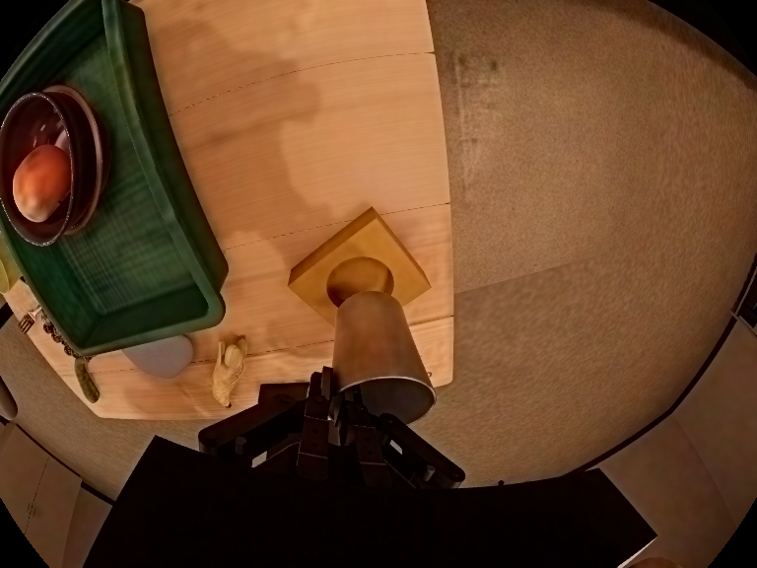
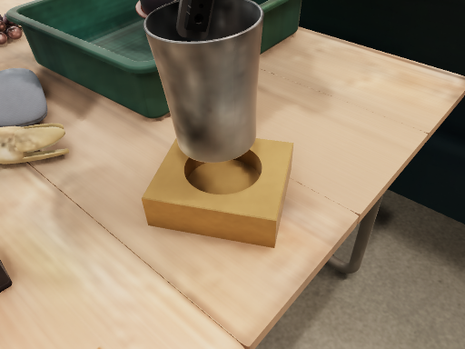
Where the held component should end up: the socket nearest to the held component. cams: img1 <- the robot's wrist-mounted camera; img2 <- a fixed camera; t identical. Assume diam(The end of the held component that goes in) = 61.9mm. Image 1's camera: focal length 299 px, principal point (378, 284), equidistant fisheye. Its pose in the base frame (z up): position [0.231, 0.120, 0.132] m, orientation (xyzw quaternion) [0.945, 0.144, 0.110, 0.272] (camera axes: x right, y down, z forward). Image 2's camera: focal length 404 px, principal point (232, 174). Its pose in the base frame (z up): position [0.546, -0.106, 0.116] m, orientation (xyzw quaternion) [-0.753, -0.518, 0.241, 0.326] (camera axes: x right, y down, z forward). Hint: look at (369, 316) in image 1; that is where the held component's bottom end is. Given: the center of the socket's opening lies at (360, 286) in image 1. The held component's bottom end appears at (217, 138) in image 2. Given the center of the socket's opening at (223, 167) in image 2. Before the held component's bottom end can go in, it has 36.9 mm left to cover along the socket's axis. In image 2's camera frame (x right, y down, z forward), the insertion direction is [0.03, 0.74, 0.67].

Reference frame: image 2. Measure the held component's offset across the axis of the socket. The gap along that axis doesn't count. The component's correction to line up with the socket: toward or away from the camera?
Away

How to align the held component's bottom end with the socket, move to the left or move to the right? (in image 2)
right

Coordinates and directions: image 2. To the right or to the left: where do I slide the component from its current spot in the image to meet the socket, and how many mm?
To the right, 3 mm

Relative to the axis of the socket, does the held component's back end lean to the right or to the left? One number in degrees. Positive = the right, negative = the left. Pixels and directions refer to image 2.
-3

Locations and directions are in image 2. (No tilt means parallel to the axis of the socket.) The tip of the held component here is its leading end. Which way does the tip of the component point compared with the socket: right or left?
Right
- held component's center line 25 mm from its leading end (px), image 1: (372, 336)
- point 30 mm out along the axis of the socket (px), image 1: (363, 305)
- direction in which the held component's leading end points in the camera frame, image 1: [-0.11, -0.58, 0.81]
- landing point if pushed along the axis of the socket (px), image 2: (219, 174)
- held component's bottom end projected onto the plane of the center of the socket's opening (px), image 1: (365, 292)
